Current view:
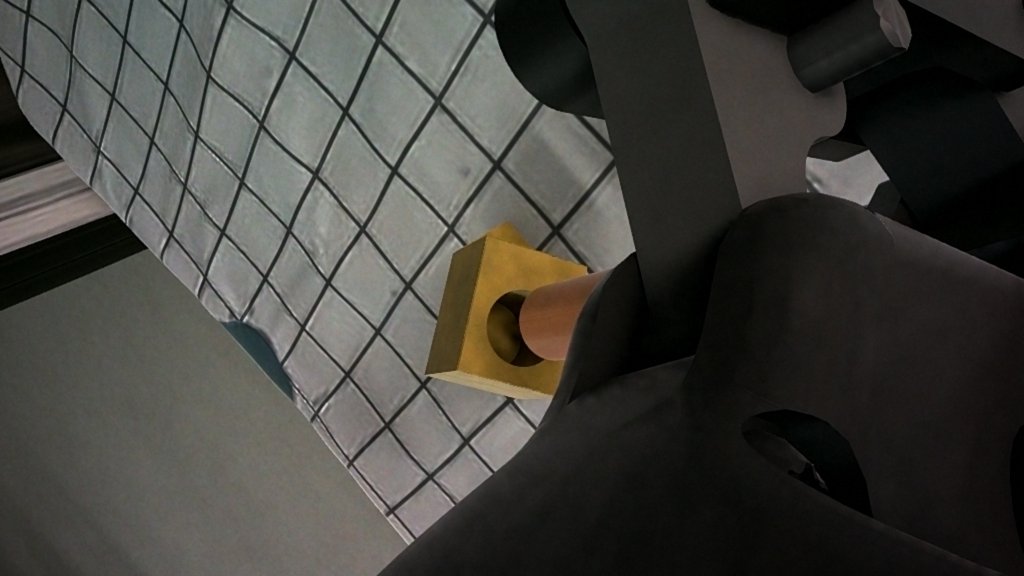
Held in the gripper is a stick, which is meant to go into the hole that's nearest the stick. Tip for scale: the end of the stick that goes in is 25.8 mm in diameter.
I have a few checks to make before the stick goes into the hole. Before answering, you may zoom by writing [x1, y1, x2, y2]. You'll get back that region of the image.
[450, 260, 610, 420]
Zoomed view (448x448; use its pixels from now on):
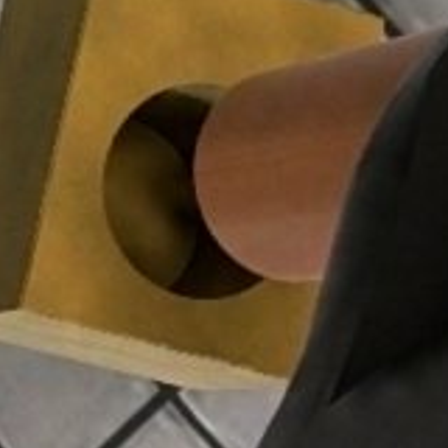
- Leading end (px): (288, 174)
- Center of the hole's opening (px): (204, 190)
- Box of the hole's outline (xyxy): [102, 83, 303, 299]
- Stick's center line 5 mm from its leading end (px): (307, 171)
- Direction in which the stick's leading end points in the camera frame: [-0.41, 0.11, 0.90]
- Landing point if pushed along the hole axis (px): (215, 191)
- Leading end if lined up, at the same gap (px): (277, 174)
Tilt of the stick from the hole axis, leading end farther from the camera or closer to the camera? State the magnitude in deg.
Closer, 2 deg
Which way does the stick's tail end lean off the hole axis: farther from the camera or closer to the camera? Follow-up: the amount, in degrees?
Farther, 2 deg
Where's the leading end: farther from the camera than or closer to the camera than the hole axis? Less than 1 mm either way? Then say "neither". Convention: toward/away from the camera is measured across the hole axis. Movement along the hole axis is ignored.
Farther
